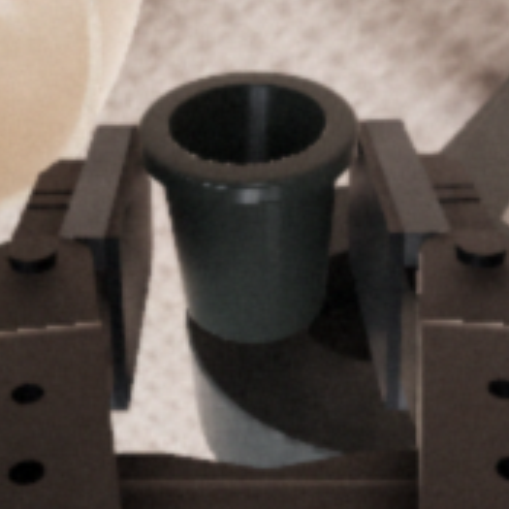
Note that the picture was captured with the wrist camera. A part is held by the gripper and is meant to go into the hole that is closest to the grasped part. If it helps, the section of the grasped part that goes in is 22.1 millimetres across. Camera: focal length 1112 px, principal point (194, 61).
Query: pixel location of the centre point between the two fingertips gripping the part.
(250, 205)

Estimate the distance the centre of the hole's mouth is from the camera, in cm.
17.4 cm

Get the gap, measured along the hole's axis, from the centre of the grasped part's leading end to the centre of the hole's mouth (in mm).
5.7 mm

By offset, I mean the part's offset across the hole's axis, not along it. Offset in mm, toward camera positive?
5.1 mm

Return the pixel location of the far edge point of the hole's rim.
(369, 247)

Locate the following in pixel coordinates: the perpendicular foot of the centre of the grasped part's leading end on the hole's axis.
(375, 273)

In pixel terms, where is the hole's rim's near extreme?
(381, 362)

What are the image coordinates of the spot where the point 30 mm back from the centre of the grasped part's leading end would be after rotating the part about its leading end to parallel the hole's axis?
(241, 133)

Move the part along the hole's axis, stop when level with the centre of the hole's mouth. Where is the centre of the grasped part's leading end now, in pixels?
(257, 328)

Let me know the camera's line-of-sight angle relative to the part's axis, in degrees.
50.4°

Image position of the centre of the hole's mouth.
(375, 301)

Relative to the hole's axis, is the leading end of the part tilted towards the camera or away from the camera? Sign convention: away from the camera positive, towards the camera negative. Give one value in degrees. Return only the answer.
-4.7

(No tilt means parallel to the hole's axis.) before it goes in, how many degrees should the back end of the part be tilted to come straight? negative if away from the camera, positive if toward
+4.7°

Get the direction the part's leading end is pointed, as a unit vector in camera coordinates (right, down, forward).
[0.06, 0.89, 0.46]

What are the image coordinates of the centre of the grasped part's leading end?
(254, 300)
